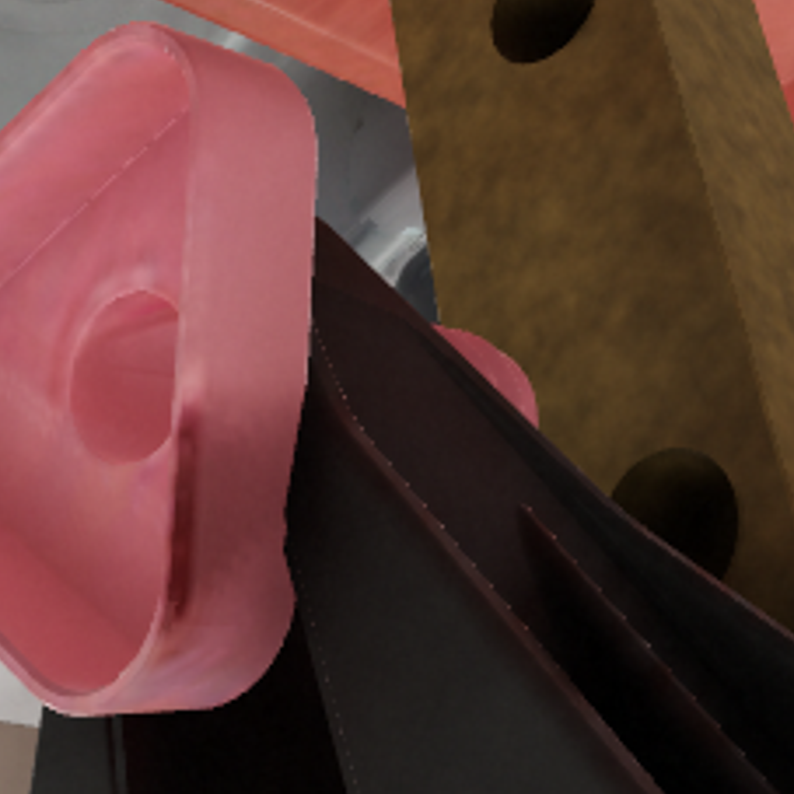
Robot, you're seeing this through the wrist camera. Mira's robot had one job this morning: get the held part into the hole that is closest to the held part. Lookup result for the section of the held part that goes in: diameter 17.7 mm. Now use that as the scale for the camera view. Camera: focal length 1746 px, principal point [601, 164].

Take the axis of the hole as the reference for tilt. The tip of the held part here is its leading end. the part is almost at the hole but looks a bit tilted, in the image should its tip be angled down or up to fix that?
its tip should be angled down.
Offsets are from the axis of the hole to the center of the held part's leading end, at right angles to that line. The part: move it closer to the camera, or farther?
Closer
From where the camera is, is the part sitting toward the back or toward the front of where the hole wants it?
back
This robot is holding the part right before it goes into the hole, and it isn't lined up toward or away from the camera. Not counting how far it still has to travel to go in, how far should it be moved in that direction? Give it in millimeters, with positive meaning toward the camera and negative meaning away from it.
+6.3 mm
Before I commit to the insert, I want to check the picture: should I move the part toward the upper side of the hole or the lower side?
Move it toward the lower side in the picture.
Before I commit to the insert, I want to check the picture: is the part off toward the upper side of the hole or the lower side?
It's off toward the upper side in the picture.
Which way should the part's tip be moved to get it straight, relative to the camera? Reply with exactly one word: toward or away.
toward
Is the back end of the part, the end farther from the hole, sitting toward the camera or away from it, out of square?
Toward the camera
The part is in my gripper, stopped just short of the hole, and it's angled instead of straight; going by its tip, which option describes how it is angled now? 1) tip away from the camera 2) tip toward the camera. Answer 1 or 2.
1
